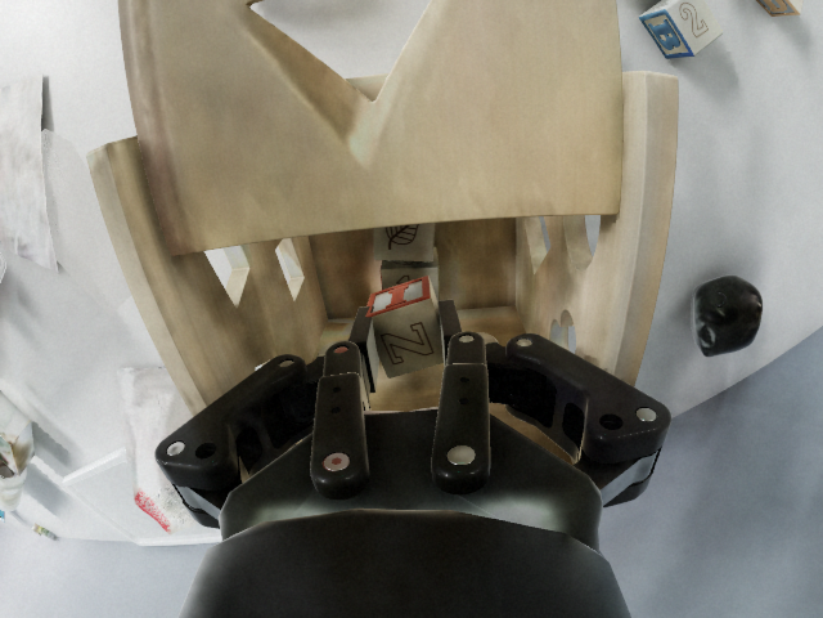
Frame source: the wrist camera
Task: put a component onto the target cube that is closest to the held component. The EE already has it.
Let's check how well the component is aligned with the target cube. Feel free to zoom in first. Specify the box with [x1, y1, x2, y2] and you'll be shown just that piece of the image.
[360, 220, 510, 370]
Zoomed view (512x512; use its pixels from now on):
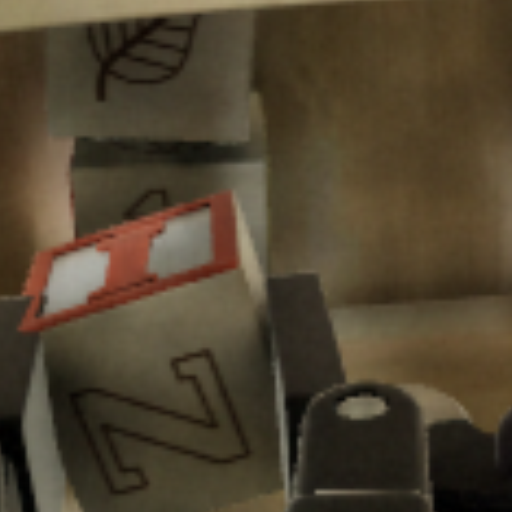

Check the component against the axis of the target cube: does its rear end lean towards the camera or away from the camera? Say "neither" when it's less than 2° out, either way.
towards

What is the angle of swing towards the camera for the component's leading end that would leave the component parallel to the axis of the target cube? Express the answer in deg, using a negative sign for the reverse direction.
8

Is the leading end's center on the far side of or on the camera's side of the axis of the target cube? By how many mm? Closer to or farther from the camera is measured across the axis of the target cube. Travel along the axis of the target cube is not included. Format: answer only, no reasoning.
far side, 0.3 mm

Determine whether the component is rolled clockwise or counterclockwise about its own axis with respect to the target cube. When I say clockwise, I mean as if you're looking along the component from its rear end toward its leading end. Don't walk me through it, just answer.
counterclockwise
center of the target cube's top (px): (173, 253)
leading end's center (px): (168, 317)
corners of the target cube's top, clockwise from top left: (65, 168), (270, 160), (274, 334), (83, 340)
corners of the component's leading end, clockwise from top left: (32, 251), (232, 186), (298, 380), (108, 438)
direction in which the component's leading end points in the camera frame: [0.01, -0.38, 0.92]
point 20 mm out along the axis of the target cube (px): (168, 320)
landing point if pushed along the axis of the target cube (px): (172, 255)
